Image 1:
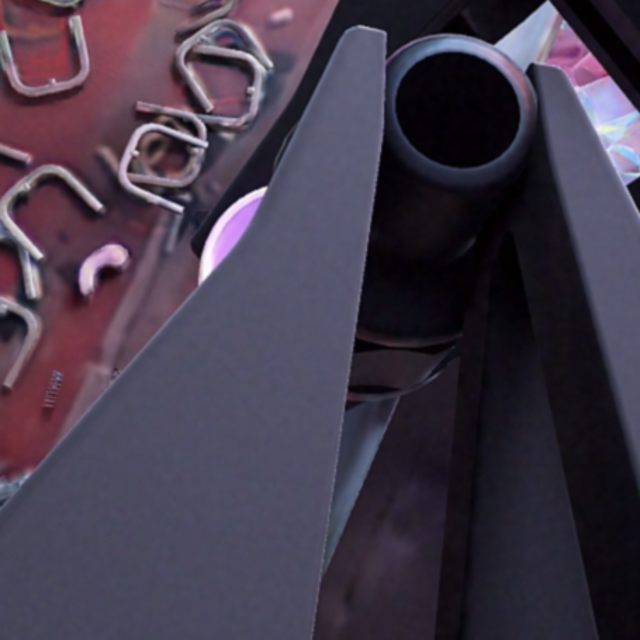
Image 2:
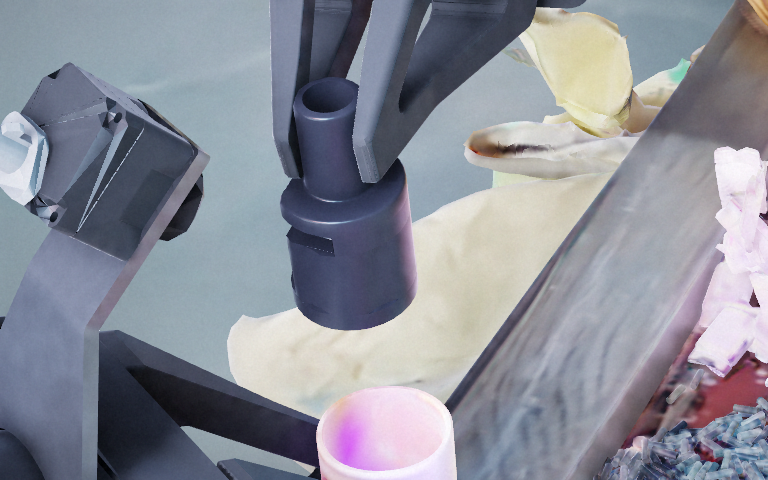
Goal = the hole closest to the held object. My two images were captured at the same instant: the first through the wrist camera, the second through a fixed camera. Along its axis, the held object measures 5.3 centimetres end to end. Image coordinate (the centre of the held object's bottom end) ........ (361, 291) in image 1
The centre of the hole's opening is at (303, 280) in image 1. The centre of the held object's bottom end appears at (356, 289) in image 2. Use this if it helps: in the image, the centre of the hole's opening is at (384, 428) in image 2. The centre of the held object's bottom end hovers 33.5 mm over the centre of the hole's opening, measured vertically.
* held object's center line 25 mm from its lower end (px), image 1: (397, 222)
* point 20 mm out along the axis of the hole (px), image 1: (317, 252)
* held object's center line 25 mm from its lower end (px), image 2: (343, 202)
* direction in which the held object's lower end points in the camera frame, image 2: [0.10, 0.75, 0.66]
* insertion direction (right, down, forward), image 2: [0.08, 0.82, 0.57]
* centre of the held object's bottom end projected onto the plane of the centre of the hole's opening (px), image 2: (369, 407)
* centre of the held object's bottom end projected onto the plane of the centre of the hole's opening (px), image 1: (329, 330)
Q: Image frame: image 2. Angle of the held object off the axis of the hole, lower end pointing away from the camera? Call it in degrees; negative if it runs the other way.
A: 6.2
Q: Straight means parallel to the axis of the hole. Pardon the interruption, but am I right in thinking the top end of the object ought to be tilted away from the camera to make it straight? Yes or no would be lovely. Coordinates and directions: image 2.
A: Yes
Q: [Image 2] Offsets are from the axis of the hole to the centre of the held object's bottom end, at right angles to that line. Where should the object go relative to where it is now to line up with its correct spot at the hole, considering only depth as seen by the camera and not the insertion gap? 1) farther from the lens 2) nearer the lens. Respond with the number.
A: 2
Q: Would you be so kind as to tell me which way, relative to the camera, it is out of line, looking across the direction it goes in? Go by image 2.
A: Away from the camera
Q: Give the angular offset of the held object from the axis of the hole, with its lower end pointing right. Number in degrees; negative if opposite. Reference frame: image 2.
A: 1.5
